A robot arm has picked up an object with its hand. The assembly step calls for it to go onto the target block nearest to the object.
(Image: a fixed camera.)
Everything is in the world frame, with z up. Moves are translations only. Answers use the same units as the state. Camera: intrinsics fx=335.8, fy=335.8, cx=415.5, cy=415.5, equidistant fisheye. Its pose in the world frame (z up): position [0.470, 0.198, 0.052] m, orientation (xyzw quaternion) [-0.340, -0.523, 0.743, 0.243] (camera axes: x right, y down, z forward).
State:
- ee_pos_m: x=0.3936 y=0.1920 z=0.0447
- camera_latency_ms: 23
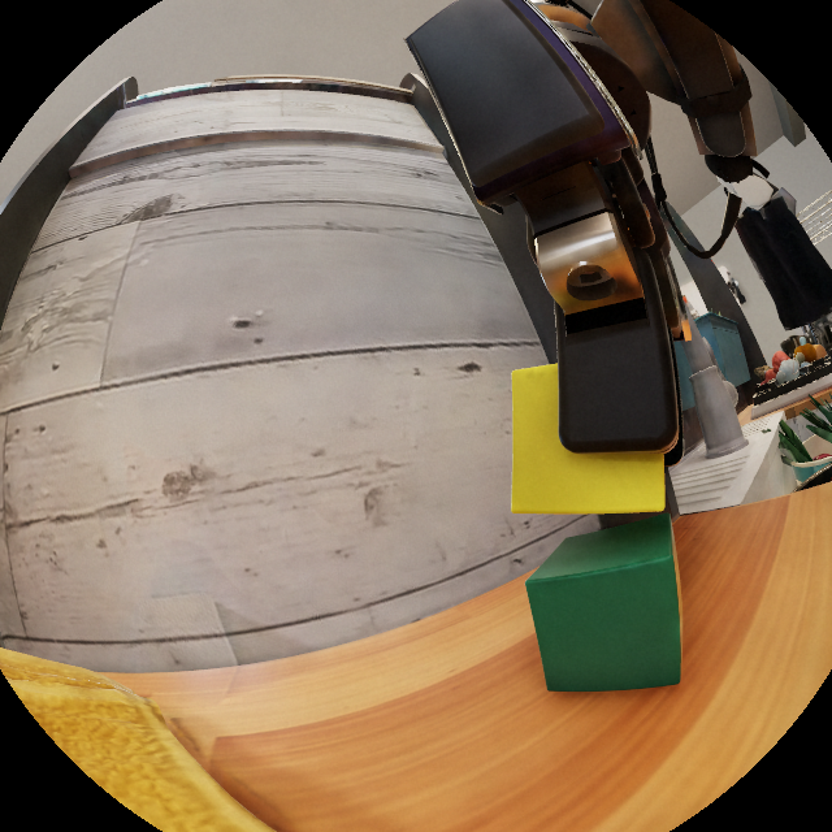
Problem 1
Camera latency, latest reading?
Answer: 23 ms
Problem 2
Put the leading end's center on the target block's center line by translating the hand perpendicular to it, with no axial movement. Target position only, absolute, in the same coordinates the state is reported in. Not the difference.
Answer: x=0.3942 y=0.1935 z=0.0447
